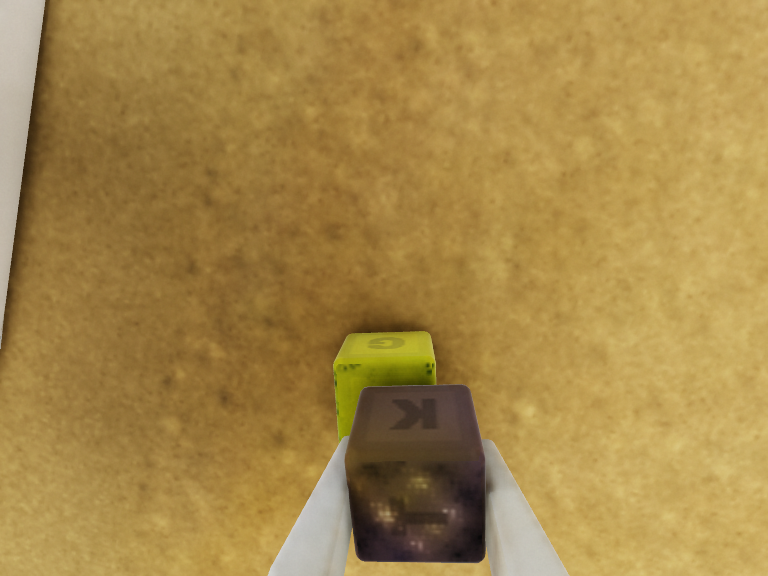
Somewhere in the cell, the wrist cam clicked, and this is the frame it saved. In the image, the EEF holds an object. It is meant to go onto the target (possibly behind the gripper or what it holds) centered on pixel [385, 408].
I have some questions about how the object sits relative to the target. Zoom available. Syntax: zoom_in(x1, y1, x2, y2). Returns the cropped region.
zoom_in(280, 256, 600, 576)
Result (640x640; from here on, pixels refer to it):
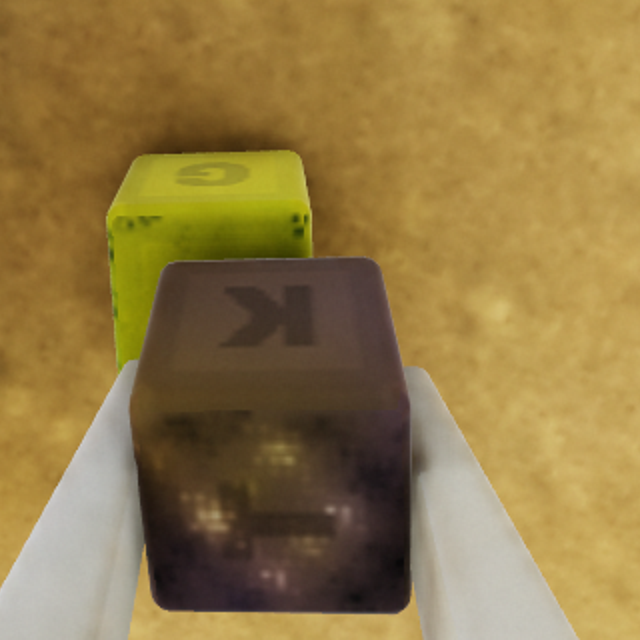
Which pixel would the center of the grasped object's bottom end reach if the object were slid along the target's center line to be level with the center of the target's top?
[273, 332]
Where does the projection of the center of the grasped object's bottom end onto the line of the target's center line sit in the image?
[209, 317]
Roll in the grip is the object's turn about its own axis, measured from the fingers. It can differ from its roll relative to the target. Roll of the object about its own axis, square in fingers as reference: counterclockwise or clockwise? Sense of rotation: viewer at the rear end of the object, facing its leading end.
counterclockwise
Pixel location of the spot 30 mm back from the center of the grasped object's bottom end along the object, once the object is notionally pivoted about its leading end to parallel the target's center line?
[278, 455]
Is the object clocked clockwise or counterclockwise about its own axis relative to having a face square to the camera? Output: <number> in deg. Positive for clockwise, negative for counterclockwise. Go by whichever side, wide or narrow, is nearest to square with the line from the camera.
-3.0
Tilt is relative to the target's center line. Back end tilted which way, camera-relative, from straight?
Away from the camera.
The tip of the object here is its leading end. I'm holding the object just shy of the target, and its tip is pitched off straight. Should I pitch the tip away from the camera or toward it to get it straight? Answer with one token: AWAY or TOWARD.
AWAY
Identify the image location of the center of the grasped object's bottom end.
[274, 345]
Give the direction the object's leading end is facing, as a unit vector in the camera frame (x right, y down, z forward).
[0.08, -0.30, 0.95]
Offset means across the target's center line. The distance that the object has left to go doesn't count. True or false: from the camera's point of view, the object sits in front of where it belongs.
False
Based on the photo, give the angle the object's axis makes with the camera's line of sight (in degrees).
36.1°
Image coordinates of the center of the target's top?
[211, 304]
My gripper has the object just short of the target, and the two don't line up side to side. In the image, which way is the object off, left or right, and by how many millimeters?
Right, 11.2 mm
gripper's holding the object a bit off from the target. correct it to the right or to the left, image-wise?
to the left
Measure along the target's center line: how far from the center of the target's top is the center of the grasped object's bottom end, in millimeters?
4.7 mm
